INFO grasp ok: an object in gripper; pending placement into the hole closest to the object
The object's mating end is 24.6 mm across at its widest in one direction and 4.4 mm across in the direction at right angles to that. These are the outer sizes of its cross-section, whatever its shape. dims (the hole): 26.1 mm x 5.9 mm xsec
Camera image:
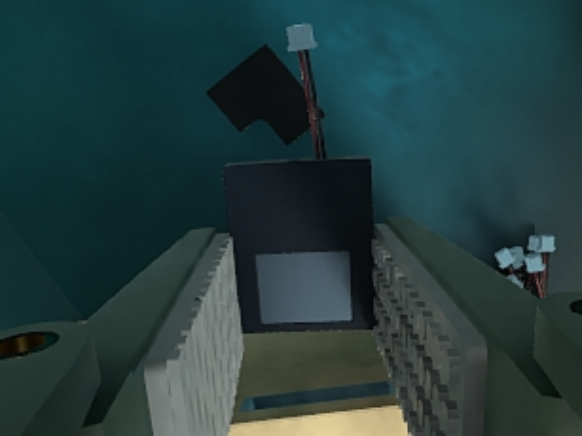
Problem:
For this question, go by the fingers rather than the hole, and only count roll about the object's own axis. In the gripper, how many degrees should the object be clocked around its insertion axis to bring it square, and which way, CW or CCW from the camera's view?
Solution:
5° CCW
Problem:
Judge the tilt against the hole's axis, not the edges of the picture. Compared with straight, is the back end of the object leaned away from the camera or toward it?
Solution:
Toward the camera
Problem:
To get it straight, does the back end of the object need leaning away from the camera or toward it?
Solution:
Away from the camera
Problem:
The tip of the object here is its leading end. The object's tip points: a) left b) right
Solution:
a
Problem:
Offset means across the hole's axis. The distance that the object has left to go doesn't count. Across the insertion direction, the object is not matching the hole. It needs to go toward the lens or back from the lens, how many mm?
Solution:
Toward the lens, 2.9 mm.
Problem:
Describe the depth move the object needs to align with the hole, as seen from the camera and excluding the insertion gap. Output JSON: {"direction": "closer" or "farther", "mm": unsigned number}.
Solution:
{"direction": "closer", "mm": 2.9}
